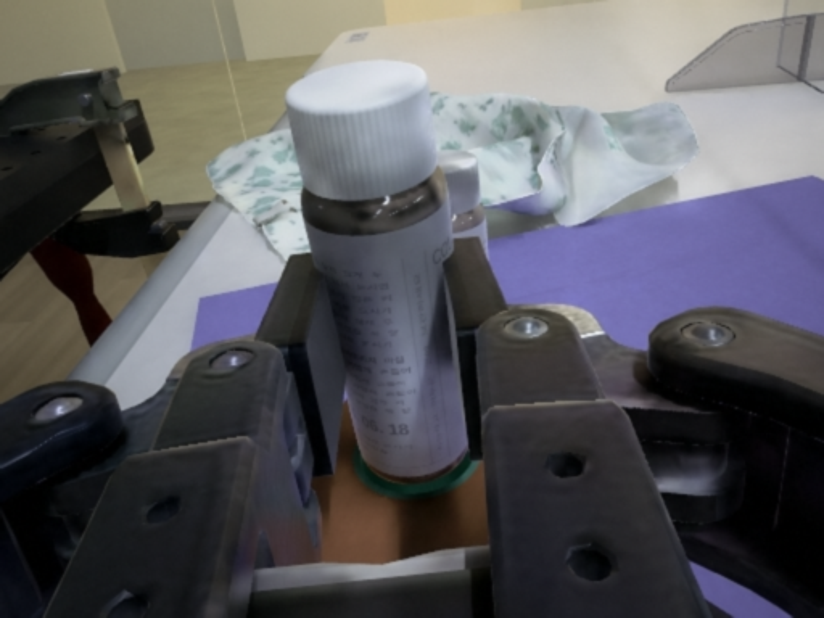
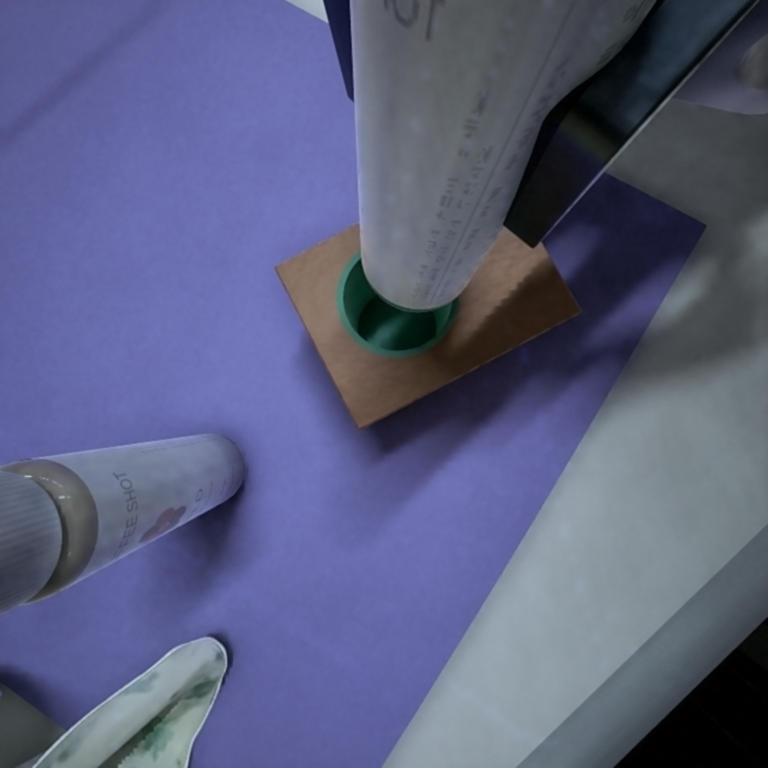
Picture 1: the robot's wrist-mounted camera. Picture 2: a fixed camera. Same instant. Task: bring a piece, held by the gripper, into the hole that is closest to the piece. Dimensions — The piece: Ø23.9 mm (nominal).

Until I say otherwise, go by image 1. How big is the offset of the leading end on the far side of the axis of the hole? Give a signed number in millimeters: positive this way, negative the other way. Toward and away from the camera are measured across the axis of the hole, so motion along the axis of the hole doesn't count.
-6
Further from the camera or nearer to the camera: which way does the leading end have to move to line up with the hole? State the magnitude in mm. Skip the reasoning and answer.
6 mm further
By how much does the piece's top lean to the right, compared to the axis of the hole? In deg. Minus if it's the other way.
-1
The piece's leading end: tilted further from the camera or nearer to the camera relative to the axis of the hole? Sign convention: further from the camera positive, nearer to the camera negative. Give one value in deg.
6
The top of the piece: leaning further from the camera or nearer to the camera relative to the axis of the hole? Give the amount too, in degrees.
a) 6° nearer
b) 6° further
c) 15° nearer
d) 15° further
a
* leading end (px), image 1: (415, 443)
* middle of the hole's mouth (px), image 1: (417, 449)
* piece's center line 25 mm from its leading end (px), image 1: (401, 355)
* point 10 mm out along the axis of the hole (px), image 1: (412, 416)
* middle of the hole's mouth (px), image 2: (397, 296)
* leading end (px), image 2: (416, 263)
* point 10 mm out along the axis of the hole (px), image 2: (397, 281)
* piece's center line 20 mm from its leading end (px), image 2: (432, 202)
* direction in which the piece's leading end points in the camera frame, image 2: [-0.04, 0.14, 0.99]
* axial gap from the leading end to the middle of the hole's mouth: 8 mm
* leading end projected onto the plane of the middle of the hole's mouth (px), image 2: (414, 276)
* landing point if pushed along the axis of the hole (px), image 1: (419, 469)
